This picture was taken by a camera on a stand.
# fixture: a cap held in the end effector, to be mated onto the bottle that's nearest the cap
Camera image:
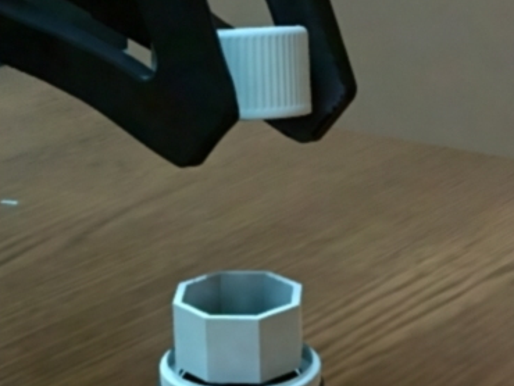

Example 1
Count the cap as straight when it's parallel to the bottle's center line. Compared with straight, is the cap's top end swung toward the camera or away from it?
The top end is swung away from the camera.

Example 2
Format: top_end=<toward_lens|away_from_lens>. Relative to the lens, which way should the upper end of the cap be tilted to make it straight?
top_end=toward_lens

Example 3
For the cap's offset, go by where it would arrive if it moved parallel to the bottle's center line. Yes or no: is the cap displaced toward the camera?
No

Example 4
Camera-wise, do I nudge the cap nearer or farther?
nearer
